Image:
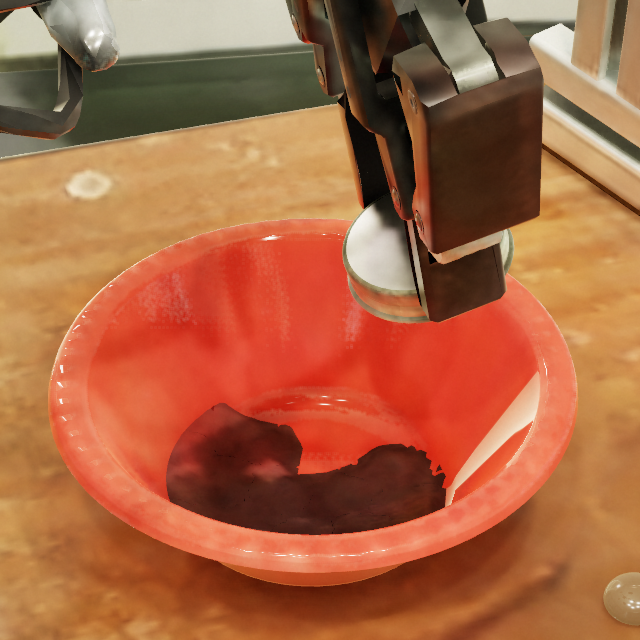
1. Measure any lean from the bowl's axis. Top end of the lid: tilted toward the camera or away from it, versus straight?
Toward
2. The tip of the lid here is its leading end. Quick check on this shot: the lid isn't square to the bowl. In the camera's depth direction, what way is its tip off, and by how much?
Away from the camera, 6°
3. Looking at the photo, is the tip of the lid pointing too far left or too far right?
It's pointing too far right.
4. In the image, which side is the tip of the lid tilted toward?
Right
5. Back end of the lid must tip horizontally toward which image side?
Right
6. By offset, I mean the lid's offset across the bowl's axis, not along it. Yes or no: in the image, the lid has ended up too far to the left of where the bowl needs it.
No
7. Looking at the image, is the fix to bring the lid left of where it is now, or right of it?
The fix is to bring it left.
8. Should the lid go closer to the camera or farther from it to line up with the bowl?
Farther
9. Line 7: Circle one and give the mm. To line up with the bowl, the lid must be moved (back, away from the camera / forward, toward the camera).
Back, away from the camera, 1.3 mm
